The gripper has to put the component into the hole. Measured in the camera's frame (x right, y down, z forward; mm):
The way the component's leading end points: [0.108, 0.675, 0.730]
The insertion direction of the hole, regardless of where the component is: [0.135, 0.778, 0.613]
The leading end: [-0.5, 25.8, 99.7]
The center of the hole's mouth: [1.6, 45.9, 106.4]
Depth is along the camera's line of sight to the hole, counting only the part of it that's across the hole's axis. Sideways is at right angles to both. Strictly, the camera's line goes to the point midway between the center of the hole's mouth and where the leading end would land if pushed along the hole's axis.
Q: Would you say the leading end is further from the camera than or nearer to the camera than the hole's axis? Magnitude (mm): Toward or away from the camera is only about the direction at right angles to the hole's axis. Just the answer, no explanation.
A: further, 6.9 mm
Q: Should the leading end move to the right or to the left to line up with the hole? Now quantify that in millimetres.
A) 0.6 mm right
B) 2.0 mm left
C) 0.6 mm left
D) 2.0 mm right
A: B
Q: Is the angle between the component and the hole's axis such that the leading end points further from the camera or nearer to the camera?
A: further
